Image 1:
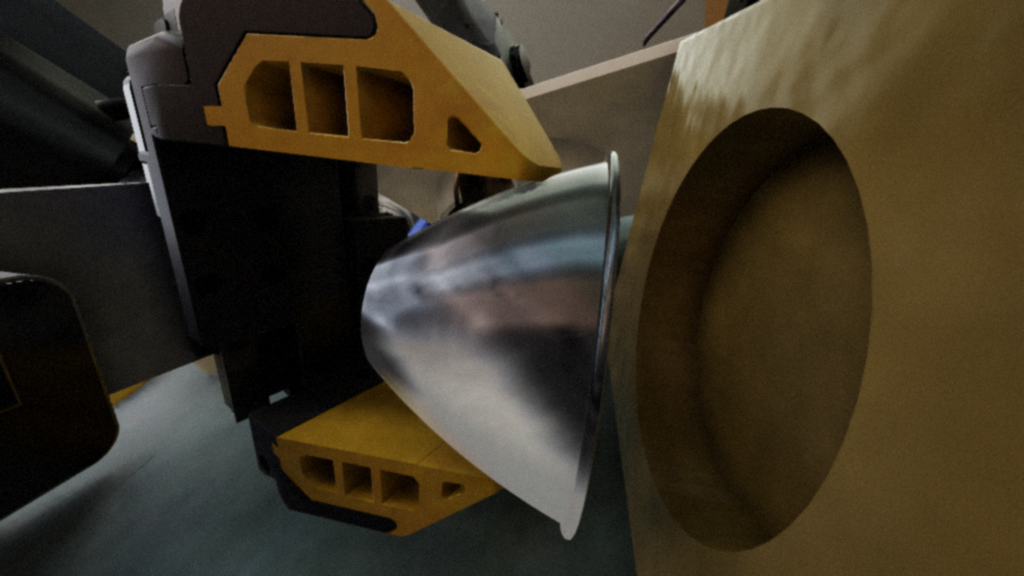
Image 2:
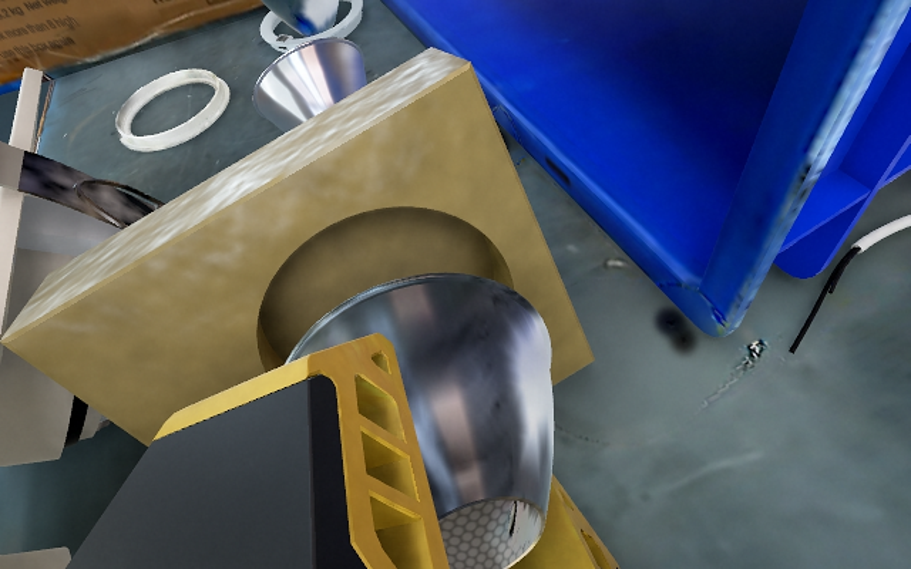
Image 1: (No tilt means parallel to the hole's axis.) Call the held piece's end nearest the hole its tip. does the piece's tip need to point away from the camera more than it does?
yes
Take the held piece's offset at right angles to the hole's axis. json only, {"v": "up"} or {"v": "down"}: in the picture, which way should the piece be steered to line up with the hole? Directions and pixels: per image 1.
{"v": "up"}
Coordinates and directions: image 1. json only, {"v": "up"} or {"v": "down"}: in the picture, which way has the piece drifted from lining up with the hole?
{"v": "down"}
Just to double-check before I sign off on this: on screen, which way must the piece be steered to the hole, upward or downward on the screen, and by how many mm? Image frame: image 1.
Upward, 6 mm
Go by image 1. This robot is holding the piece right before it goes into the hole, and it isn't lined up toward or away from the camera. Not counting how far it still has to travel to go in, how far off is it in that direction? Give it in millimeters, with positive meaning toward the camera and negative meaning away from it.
-5 mm
